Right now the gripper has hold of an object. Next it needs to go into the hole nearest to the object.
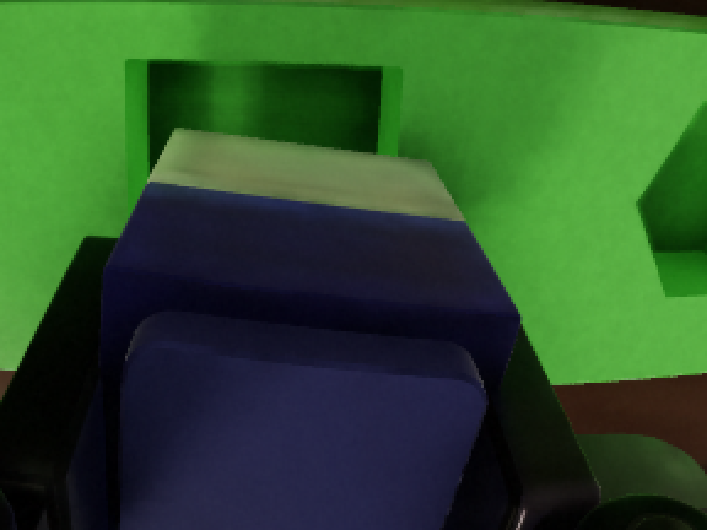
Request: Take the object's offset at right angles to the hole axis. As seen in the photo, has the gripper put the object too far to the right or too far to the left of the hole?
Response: It has put it too far to the right.
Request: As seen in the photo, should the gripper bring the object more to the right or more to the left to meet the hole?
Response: It should bring it more to the left.
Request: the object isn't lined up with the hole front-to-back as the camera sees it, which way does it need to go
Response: forward, toward the camera
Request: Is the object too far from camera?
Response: Yes
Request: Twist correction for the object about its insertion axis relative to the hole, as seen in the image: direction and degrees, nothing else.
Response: counterclockwise 6°
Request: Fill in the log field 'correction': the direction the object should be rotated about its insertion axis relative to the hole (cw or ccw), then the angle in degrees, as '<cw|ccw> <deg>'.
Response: ccw 6
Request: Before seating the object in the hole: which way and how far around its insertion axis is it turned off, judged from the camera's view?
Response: clockwise 6°
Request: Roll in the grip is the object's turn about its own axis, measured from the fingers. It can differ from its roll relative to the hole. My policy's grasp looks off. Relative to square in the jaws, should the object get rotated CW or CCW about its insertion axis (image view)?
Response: CCW
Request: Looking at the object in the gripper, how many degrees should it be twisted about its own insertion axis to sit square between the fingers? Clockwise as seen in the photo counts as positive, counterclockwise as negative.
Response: -3°
